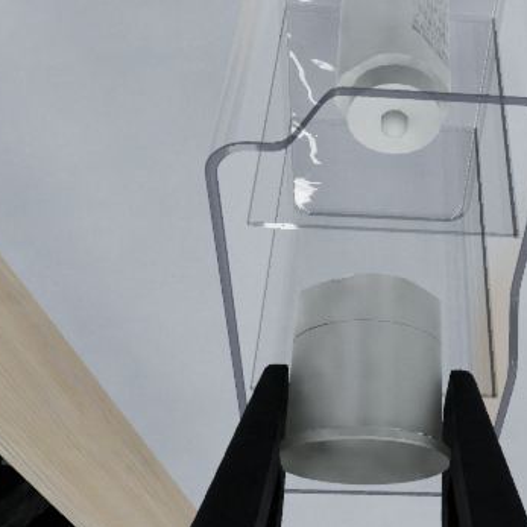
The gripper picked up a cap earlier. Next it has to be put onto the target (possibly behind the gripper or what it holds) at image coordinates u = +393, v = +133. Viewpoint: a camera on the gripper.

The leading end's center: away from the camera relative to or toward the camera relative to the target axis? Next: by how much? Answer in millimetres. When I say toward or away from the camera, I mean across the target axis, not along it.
0.1 mm toward

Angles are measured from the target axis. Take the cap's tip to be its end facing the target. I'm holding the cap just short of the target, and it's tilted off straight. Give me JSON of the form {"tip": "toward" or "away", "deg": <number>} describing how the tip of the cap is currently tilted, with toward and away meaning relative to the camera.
{"tip": "toward", "deg": 12}

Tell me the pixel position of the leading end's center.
(369, 305)

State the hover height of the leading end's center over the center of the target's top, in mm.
42.3

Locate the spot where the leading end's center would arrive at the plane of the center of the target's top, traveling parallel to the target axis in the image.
(377, 132)

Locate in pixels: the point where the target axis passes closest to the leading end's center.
(388, 306)
